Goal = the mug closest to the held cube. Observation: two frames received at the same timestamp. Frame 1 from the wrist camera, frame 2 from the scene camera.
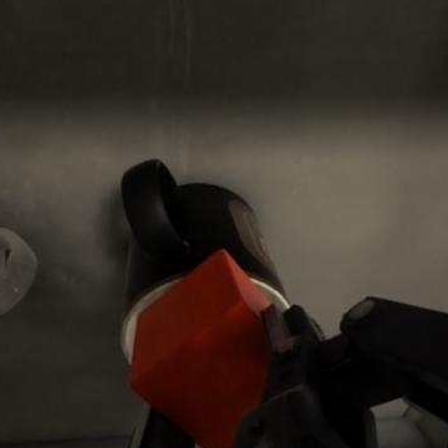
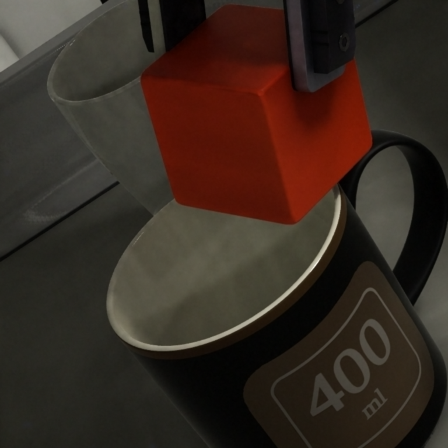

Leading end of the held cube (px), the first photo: (213, 318)
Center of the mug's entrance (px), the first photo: (208, 339)
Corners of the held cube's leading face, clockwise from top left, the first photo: (135, 314), (222, 246), (287, 322), (206, 381)
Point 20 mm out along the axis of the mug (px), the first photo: (212, 371)
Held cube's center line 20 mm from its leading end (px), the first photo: (219, 343)
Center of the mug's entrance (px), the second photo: (220, 249)
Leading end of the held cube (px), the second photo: (275, 175)
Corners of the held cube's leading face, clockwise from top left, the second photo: (174, 205), (257, 128), (375, 146), (294, 228)
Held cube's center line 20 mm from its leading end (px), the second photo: (262, 124)
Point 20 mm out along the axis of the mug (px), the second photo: (191, 207)
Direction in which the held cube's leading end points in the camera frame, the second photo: [0.22, 0.82, 0.52]
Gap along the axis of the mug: 12.7 mm
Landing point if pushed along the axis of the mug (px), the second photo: (292, 202)
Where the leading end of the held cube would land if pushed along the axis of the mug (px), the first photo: (210, 299)
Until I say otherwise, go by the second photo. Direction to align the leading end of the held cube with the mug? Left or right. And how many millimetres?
Left, 28.8 mm
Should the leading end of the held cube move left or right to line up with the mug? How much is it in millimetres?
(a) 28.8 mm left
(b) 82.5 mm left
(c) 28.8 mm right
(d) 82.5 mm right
a
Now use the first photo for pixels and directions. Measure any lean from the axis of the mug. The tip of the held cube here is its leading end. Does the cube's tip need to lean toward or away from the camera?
It needs to lean toward the camera.
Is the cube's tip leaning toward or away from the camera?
It's leaning away from the camera.
